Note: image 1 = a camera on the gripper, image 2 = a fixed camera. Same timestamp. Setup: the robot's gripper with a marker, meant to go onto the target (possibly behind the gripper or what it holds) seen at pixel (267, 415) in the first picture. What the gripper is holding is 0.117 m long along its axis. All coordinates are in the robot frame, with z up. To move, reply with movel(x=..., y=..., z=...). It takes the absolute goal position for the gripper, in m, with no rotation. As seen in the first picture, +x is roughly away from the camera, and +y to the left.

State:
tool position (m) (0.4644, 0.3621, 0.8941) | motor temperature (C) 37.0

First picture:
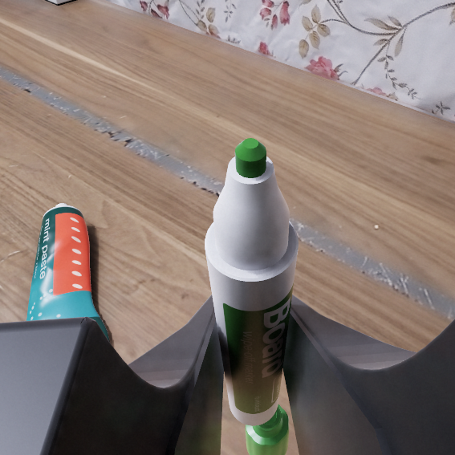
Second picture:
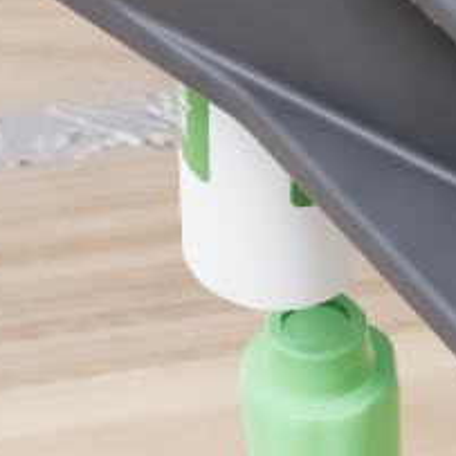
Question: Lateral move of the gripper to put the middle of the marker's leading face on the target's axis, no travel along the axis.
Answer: movel(x=0.4644, y=0.3574, z=0.8941)
